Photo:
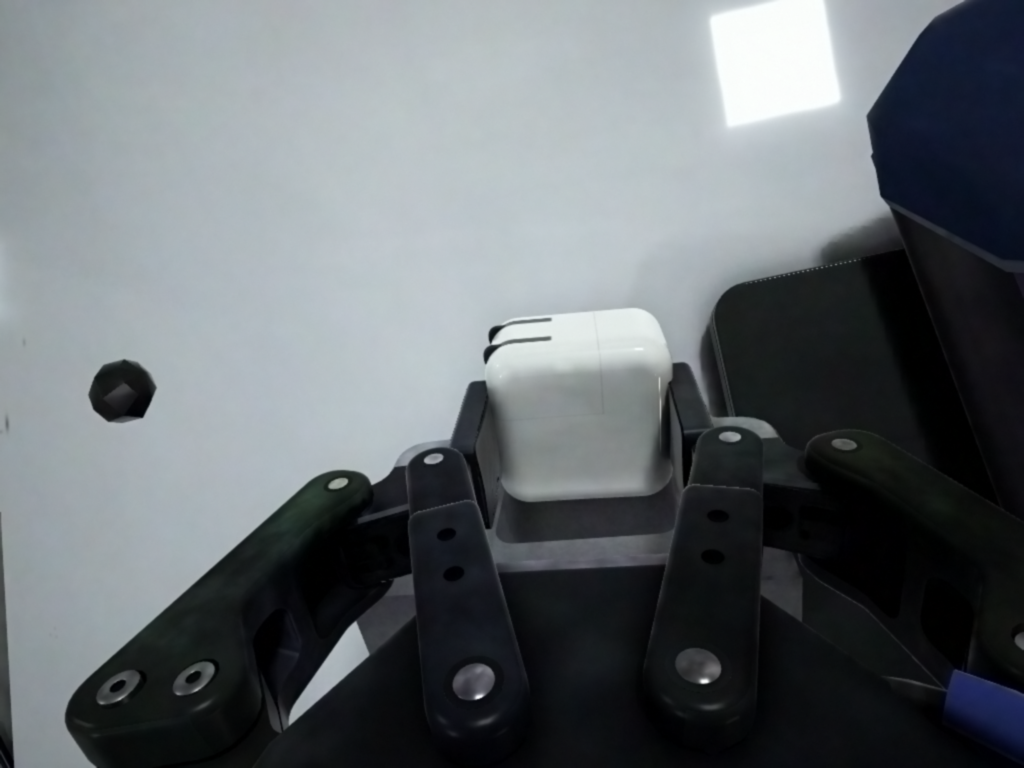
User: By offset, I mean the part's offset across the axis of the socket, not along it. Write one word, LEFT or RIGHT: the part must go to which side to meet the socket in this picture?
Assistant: LEFT

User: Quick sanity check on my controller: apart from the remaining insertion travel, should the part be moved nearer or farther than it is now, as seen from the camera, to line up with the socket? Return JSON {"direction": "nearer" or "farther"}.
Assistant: {"direction": "nearer"}

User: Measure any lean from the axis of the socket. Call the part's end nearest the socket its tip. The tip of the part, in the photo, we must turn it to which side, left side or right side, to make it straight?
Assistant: right

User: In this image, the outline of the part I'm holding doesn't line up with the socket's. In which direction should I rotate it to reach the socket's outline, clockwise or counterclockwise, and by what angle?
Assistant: Clockwise, 3°.
